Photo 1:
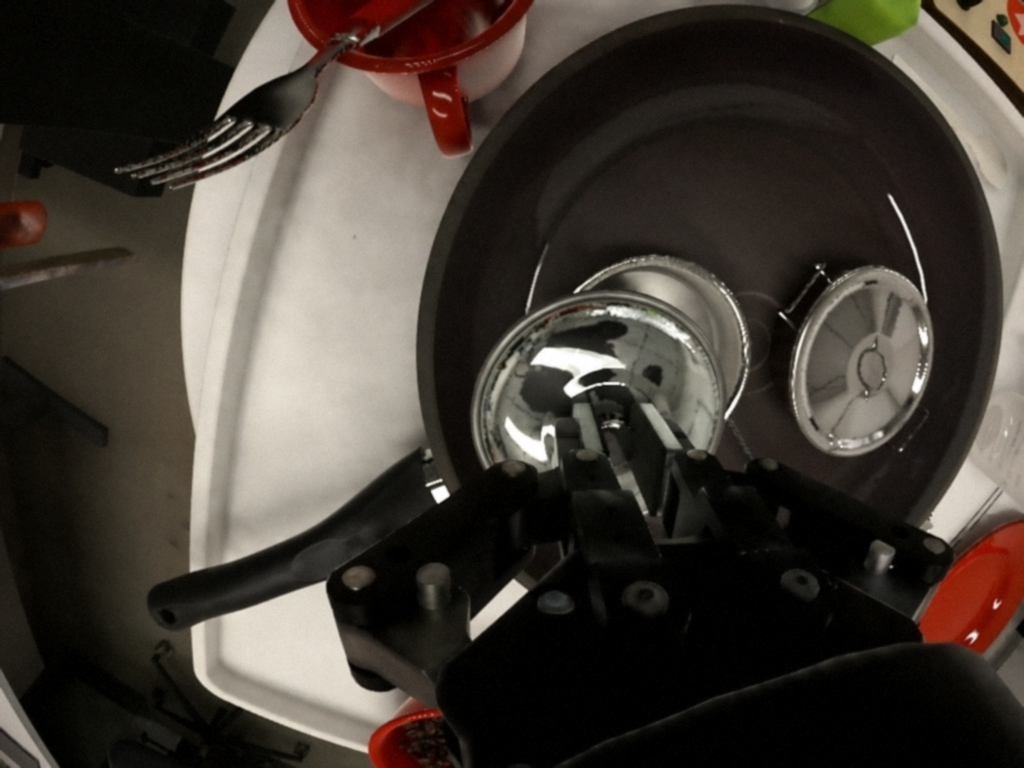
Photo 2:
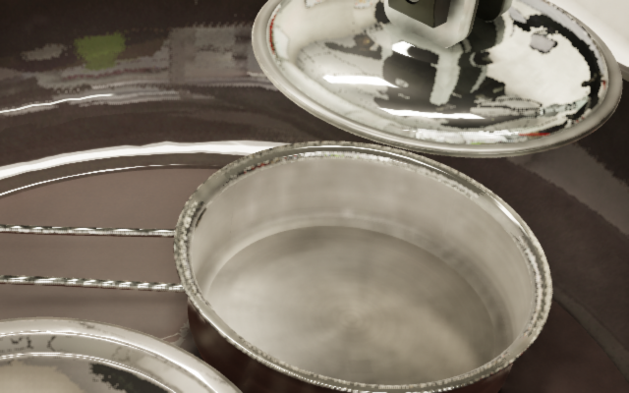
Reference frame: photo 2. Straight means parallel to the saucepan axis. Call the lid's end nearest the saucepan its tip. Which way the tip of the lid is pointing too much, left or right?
It points too much to the right.

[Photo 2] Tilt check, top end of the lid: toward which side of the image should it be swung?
Right

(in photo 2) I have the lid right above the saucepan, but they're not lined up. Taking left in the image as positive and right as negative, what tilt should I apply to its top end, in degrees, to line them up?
-1.8°

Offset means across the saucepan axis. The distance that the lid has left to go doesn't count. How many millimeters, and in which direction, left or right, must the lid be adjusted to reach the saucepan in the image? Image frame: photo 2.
7.7 mm, left

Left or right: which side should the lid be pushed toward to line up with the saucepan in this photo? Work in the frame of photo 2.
left

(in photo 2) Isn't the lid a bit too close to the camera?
No

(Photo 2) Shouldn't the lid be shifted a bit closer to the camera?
Yes
